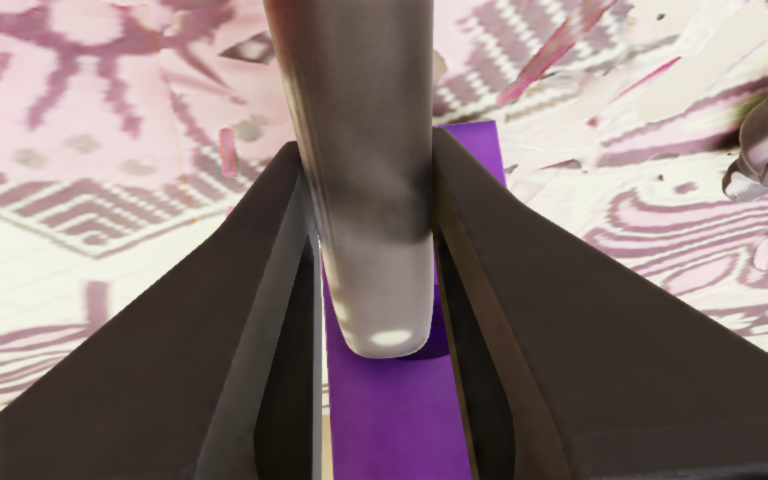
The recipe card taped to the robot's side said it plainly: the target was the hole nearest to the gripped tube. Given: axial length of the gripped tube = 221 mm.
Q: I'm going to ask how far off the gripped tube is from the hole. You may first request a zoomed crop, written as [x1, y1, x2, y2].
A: [290, 150, 550, 410]
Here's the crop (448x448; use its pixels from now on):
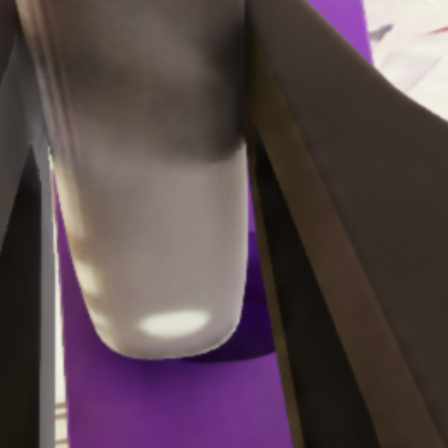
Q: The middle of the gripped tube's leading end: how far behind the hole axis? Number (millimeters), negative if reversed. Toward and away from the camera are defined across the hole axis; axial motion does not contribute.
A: -2
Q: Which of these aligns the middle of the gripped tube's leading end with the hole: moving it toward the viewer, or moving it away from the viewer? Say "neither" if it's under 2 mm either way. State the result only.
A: neither
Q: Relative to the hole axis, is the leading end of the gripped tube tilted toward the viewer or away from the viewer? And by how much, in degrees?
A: toward, 0.9°
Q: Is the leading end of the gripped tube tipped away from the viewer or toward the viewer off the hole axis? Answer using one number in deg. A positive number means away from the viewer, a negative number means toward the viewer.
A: -0.9
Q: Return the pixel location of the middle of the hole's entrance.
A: (221, 295)
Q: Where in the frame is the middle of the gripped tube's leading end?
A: (166, 302)
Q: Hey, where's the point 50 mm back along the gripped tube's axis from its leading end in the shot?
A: (144, 109)
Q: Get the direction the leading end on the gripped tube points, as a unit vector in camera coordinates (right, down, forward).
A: [0.04, 0.45, 0.89]
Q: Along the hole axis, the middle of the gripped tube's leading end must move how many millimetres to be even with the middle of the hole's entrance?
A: 3 mm
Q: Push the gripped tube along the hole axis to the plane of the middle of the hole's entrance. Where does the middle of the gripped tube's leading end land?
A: (167, 310)
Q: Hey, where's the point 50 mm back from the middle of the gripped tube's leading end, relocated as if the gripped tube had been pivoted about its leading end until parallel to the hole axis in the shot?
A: (142, 116)
